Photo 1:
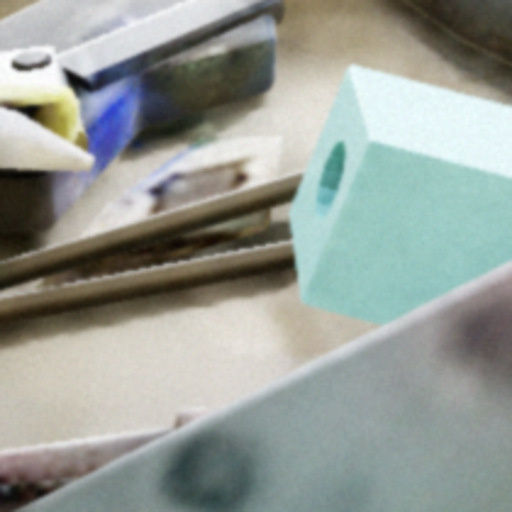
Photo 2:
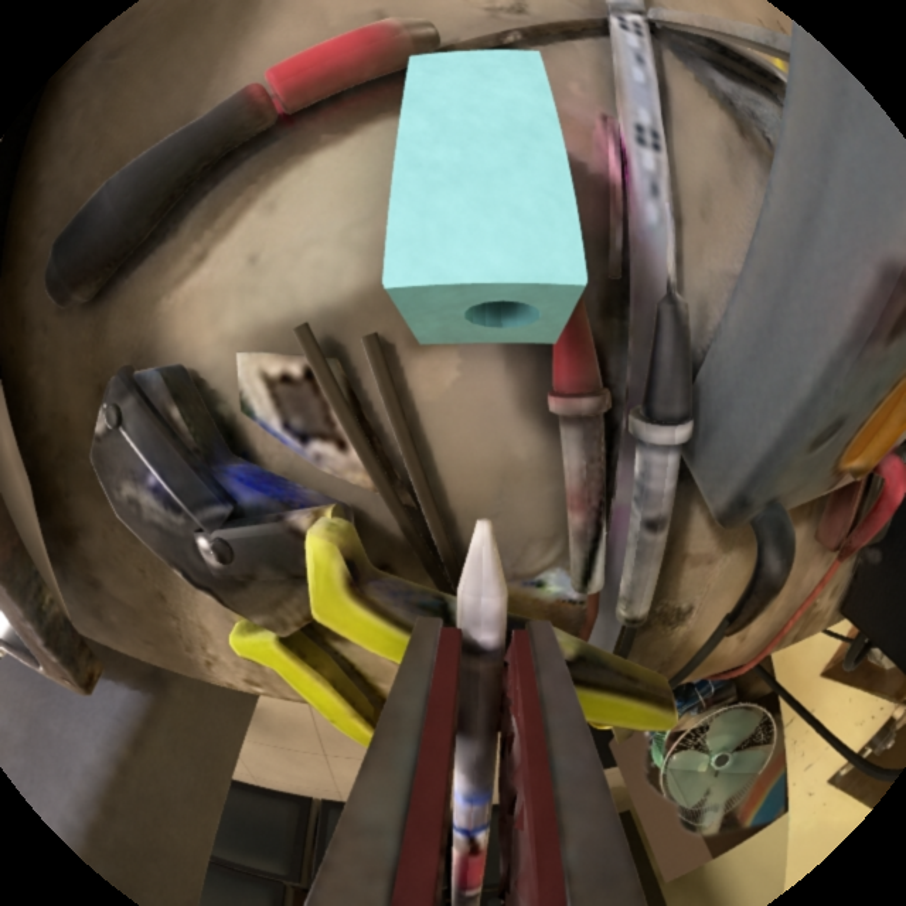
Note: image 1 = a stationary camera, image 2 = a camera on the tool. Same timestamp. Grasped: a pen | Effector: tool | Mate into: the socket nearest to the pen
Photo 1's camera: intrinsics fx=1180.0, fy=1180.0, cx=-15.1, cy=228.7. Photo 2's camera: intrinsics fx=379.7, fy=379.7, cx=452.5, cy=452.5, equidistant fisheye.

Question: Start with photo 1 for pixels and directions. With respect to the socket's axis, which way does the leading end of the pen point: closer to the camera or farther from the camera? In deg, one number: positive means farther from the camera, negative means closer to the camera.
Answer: 0
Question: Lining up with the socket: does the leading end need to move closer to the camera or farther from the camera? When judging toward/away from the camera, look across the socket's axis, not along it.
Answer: closer
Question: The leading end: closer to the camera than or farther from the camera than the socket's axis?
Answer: farther
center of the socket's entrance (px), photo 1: (330, 180)
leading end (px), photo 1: (93, 164)
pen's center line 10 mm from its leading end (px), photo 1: (14, 141)
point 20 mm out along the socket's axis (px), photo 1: (163, 135)
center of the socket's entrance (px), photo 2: (502, 315)
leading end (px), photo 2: (484, 518)
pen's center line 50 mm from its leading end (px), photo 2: (473, 780)
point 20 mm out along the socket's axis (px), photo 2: (504, 472)
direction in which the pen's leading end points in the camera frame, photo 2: [0.01, -1.00, 0.05]
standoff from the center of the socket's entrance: 26.7 mm
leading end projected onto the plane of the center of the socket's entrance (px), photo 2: (484, 334)
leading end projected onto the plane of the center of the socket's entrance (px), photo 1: (306, 222)
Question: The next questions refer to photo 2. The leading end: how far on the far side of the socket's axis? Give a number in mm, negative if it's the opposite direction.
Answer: 7.3
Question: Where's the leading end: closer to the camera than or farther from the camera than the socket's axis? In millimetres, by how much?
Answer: farther, 7.3 mm
